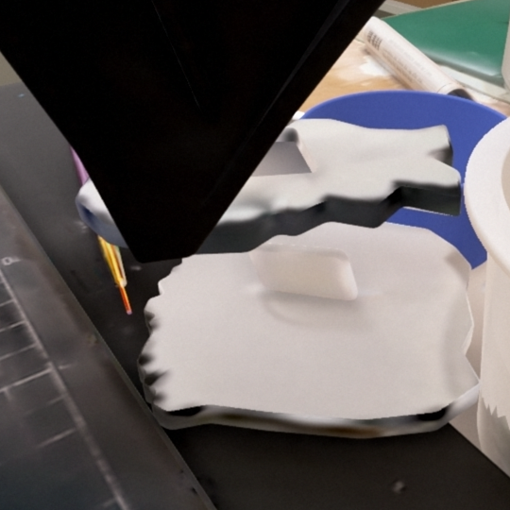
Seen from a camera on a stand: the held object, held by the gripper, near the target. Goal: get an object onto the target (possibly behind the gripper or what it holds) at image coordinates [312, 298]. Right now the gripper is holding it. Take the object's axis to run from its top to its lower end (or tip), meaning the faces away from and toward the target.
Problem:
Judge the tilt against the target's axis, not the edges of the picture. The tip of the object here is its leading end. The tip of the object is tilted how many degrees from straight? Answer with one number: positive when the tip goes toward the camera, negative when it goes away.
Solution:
-1.9°

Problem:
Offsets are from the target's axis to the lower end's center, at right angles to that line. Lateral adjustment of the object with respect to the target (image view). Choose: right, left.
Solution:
Right

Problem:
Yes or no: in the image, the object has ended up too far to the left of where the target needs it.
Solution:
Yes

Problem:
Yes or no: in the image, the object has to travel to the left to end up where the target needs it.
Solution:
No

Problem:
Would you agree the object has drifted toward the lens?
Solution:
No

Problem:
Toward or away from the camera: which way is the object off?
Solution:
Away from the camera

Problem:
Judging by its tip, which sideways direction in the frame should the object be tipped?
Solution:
Left

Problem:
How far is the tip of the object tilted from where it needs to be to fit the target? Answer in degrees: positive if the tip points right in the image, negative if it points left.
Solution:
+5.0°
